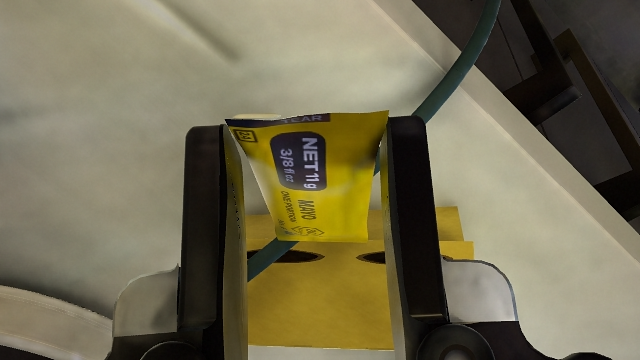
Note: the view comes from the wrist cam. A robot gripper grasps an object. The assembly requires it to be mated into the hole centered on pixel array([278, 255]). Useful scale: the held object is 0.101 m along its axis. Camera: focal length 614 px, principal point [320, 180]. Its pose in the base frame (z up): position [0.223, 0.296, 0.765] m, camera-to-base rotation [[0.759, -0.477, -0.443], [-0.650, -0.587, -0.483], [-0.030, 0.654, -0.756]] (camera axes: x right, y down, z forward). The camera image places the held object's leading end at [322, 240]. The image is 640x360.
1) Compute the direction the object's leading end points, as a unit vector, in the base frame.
[-0.55, -0.67, -0.50]
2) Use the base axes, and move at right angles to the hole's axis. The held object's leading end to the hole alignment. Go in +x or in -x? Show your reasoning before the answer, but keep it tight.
Move right ≈ -20.6 mm, along [0.82, -0.56, 0.04]
Move down in the image ≈ -0.3 mm, along [-0.34, -0.43, 0.84]
x: -20.6 × 0.82 + -0.3 × -0.34 = -16.8 mm
Final answer: -x
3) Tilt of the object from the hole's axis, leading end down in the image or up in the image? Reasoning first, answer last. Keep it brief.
Leading end at [322, 240]
50 mm back along its center line: [316, 195]
If it were straight, that would be at [297, 205]
The difference has a component of 9.3 px up in the image
At about 3.86 px/mm, that's 9.3 / 3.86 = 2.4 mm
Its tail end leans asin(2.4 / 50) = 3° that way, so its leading end points down in the image
Final answer: down
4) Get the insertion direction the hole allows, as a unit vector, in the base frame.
[-0.46, -0.70, -0.54]
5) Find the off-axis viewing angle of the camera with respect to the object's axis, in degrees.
13
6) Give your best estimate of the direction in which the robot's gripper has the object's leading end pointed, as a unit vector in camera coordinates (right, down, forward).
[0.03, 0.32, 0.95]
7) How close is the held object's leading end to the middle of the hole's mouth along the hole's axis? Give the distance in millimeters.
Can't tell exactly when looking along the axis: roughly 15 to 40 mm. A look from the side would help.
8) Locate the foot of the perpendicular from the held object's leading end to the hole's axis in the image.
[261, 241]
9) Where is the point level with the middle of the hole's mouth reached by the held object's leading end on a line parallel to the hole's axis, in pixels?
[332, 255]
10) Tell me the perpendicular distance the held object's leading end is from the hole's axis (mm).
20.6
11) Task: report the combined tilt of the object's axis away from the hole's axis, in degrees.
6
